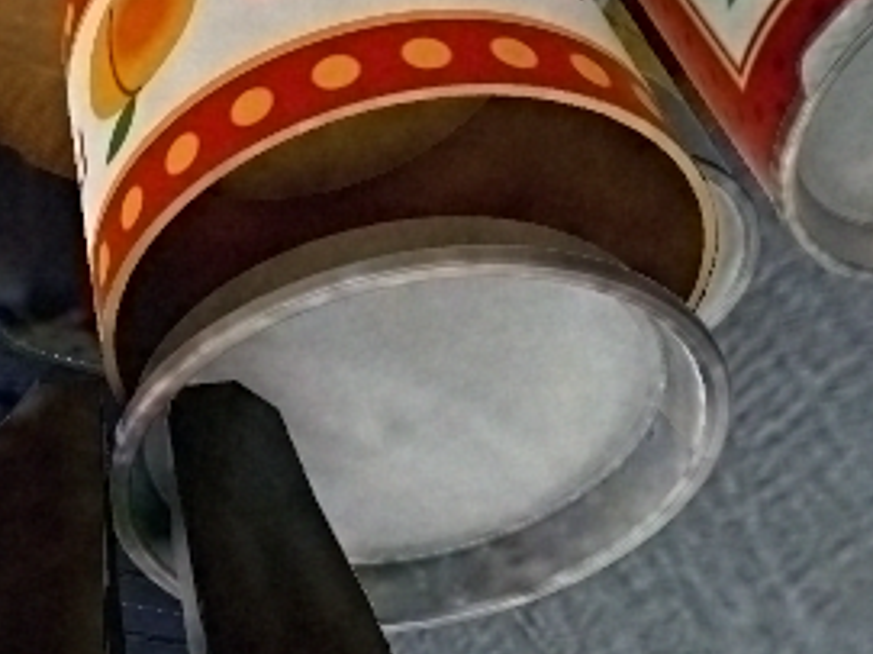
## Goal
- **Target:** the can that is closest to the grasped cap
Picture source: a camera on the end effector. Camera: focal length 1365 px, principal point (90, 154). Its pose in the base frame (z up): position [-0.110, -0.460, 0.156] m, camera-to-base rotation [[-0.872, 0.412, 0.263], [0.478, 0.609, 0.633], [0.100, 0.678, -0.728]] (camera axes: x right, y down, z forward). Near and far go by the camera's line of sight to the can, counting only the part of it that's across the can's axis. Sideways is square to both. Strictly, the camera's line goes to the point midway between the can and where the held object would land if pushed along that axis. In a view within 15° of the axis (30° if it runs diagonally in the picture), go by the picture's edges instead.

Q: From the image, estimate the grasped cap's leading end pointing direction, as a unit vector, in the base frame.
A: [-0.02, 0.03, -1.00]

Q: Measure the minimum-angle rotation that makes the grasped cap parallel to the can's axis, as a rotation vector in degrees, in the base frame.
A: [-2, -1, 0]

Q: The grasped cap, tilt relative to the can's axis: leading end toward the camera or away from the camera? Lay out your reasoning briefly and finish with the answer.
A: If it were straight, the grasped cap would be seen about 56° from end-on
It's seen about 54° from end-on
Its back end leans 56 - 54 = 2° toward the camera, so its leading end points away from the camera
Answer: away

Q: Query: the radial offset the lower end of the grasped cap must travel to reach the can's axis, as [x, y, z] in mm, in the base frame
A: [-6.0, -11.6, 0.0]

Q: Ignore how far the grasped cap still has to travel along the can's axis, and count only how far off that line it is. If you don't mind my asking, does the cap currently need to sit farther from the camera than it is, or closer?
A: closer

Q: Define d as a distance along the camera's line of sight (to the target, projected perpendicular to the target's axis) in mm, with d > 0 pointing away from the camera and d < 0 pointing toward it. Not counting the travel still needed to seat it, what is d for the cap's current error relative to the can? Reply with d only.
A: 12.4

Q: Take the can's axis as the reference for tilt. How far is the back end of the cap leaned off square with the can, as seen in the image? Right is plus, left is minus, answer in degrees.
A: -2°

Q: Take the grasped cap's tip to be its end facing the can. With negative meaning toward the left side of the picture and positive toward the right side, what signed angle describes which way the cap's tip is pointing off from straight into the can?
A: +2°

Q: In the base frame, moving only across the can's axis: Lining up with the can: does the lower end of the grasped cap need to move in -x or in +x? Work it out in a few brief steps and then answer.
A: Move right ≈ 4.1 mm, along [-0.99, 0.15, 0.00]
Move away from the camera ≈ -12.4 mm, along [0.15, 0.99, 0.00]
x: 4.1 × -0.99 + -12.4 × 0.15 = -5.9 mm
Answer: -x

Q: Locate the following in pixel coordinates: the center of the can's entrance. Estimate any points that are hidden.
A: (405, 315)

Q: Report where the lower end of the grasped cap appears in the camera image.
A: (396, 406)

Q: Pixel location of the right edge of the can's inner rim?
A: (706, 224)

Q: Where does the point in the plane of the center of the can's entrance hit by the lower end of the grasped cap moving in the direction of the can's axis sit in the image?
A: (391, 390)
